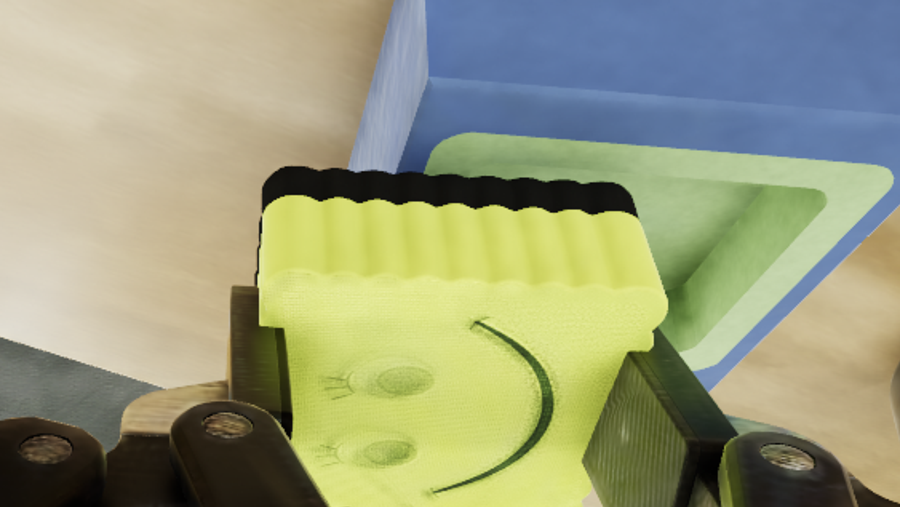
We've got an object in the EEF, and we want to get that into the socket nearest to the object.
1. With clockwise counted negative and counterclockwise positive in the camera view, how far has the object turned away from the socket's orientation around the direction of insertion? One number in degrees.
+2°

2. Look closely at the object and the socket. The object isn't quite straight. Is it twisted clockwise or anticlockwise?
anticlockwise

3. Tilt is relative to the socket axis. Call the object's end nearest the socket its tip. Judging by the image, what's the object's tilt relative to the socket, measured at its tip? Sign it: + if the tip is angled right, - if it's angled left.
-5°

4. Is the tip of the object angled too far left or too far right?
Too far left

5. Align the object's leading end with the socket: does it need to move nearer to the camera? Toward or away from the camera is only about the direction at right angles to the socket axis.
No

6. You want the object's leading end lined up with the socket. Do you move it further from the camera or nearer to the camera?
Further

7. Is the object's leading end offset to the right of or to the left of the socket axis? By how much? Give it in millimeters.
26 mm left

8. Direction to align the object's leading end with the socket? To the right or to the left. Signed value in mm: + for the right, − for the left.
26

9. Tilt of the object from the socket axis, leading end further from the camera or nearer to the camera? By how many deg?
16° further

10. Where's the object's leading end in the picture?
(421, 305)

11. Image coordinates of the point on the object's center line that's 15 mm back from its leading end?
(431, 380)

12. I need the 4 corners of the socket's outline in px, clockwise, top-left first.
(474, 160), (840, 190), (688, 355), (400, 332)

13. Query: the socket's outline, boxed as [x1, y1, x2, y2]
[400, 160, 840, 355]

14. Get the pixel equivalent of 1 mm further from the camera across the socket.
3.2

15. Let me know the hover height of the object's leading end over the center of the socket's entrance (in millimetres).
12

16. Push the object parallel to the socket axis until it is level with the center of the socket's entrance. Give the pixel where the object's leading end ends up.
(419, 239)

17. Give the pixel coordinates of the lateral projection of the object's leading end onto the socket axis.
(602, 334)
